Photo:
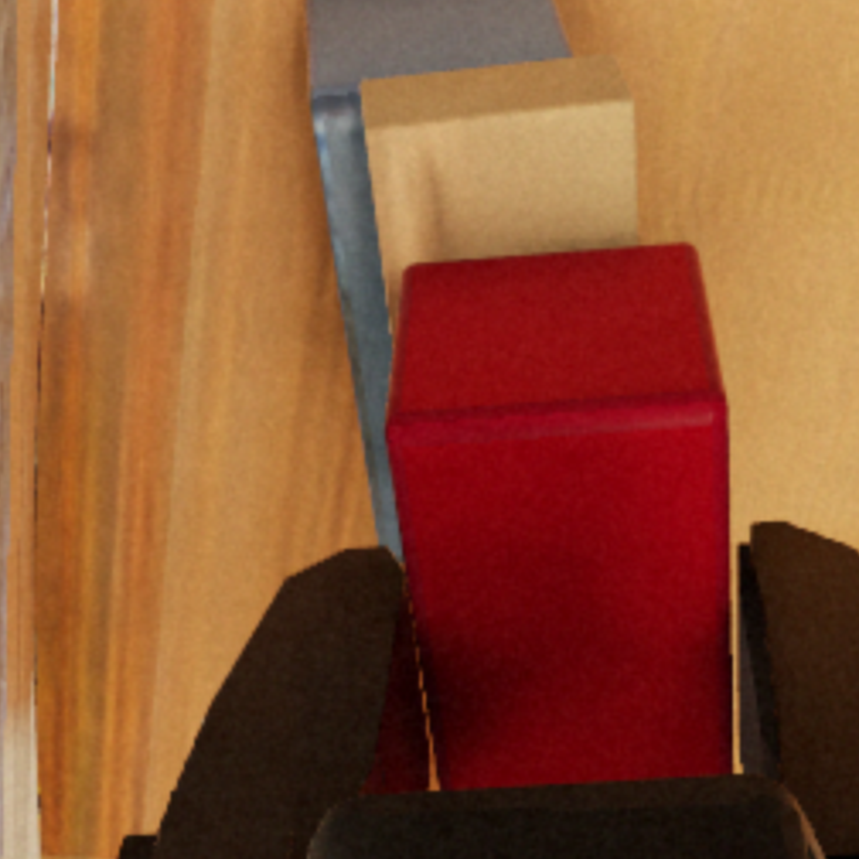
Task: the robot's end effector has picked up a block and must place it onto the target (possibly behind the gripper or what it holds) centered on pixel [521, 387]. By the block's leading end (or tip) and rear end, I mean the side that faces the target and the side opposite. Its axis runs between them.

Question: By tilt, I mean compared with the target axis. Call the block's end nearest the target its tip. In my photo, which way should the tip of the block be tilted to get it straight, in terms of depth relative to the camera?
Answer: Toward the camera

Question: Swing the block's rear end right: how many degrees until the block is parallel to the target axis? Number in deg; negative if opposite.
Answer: 5.5

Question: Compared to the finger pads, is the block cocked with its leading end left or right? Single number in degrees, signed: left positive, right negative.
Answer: 0.7

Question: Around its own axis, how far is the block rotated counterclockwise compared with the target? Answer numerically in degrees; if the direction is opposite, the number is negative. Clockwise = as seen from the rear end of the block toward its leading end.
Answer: 0.9

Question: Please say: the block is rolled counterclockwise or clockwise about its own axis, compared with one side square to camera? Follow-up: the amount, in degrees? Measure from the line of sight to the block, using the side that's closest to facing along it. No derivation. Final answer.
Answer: 1.7 degrees counterclockwise

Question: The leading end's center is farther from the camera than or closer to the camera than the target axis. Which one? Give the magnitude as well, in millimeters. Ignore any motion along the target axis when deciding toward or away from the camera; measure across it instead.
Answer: 14.0 mm farther

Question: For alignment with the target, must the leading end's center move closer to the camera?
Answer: Yes
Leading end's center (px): (569, 501)
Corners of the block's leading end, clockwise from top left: (400, 257), (697, 234), (709, 703), (463, 719)
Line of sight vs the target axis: 31.8 degrees
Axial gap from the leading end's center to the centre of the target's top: 1.8 mm
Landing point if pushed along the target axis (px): (567, 491)
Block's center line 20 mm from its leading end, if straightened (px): (594, 618)
